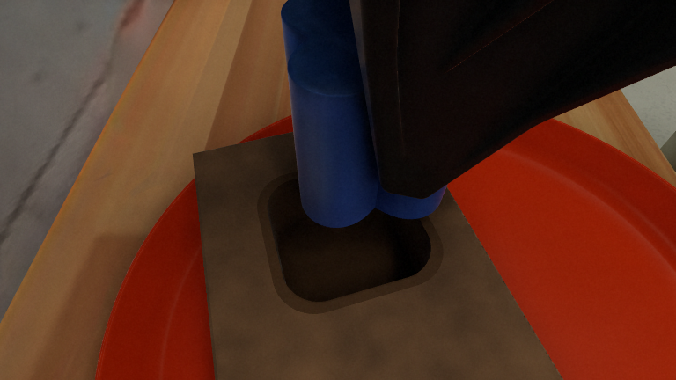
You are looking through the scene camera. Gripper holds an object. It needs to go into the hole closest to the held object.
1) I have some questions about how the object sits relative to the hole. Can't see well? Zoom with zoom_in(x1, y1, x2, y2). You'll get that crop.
zoom_in(190, 10, 540, 360)
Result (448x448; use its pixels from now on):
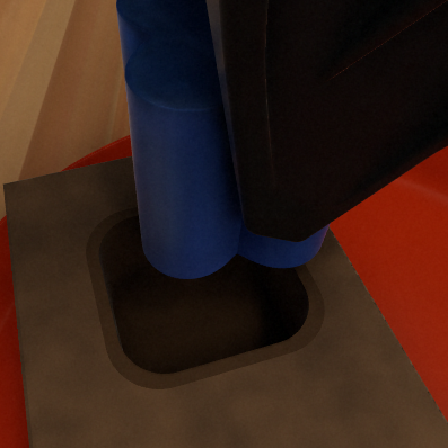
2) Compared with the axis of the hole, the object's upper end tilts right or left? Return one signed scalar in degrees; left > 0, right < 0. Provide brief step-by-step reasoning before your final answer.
Bottom at [224, 201]
10 mm back along its center line: [227, 167]
If it were straight, that would be at [226, 167]
The difference has a component of 1.6 px right
At about 5.18 px/mm, that's 1.6 / 5.18 = 0.3 mm
Its upper end leans asin(0.3 / 10) = 2° that way, so its bottom points left
Answer: -2
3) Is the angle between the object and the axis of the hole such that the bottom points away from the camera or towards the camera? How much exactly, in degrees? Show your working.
Bottom at [224, 201]
10 mm back along its center line: [227, 167]
If it were straight, that would be at [226, 167]
The difference has a component of 0.2 px towards the camera
At about 3.66 px/mm, that's 0.2 / 3.66 = 0.1 mm
Its upper end leans asin(0.1 / 10) = 1° that way, so its bottom points away from the camera
Answer: Away, 1°
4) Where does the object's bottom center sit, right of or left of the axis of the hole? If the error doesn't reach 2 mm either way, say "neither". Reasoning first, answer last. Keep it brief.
Bottom at [224, 201], hole at [199, 273]
Gap along the axis ≈ 5.4 mm
Pushed straight in, it lands at [223, 218]
Its miss has a component of 22.6 px right
Scale that way ≈ 4.8 px/mm
Offset = 22.6 / 4.8 = 4.7 mm
Answer: Right
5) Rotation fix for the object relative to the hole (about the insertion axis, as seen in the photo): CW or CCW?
CCW
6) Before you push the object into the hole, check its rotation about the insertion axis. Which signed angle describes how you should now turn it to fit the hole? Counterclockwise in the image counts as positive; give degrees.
+9°
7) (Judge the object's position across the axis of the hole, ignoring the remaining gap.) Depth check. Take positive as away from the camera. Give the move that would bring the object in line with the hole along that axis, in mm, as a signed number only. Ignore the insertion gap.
-14.6
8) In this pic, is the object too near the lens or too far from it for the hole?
Too far
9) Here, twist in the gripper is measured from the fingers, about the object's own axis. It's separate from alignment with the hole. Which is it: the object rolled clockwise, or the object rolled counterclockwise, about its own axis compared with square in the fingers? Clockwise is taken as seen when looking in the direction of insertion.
Clockwise
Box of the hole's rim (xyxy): [91, 188, 325, 386]
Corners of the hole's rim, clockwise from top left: [91, 226], [253, 188], [325, 328], [128, 386]
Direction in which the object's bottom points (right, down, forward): [-0.01, 0.61, 0.79]
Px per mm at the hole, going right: 5.0
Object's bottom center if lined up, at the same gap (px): [199, 258]
